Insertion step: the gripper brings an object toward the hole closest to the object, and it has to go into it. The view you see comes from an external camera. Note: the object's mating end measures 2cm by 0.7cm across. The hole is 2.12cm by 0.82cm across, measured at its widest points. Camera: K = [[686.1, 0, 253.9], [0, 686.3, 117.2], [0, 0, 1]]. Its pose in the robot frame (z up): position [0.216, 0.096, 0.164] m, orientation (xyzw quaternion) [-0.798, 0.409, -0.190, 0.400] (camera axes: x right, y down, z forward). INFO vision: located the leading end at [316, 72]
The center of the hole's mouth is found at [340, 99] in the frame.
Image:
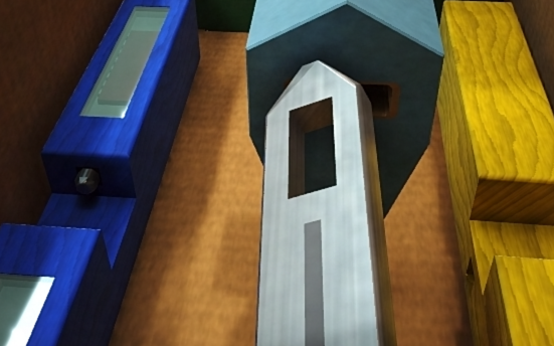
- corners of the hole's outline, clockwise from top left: [291, 81], [392, 85], [389, 116], [291, 112]
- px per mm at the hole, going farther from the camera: 3.8
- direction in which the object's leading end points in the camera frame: [0.04, -0.71, 0.70]
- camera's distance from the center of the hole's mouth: 14.8 cm
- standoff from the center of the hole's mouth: 1.6 mm
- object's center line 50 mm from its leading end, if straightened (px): [304, 259]
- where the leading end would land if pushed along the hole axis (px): [316, 68]
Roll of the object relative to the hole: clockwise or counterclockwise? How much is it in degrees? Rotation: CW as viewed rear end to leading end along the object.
counterclockwise, 26°
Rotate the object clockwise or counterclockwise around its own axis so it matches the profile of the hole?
clockwise
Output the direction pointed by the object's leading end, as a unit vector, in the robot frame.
[0.83, 0.55, 0.13]
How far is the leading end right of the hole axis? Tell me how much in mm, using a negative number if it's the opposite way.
-5.3
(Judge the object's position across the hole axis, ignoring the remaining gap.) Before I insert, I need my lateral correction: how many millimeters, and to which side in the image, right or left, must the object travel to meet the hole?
5.3 mm, right
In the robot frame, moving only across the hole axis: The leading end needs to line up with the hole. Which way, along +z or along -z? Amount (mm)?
-z, 7.6 mm
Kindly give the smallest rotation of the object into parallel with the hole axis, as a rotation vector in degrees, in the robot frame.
[-4, 7, -3]
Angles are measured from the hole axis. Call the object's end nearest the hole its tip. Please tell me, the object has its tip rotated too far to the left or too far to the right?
Too far to the left.
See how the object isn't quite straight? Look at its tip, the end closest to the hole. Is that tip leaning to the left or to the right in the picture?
Left
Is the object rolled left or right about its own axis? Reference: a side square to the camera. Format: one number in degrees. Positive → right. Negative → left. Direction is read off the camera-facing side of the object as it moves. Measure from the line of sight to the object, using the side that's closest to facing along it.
-23
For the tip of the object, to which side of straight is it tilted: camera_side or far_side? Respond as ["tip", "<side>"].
["tip", "camera_side"]
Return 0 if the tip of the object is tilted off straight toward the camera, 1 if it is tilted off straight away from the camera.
0
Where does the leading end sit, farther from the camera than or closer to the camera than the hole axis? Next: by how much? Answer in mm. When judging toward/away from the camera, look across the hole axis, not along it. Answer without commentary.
closer, 7.6 mm
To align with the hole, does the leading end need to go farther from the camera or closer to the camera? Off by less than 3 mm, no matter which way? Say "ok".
farther
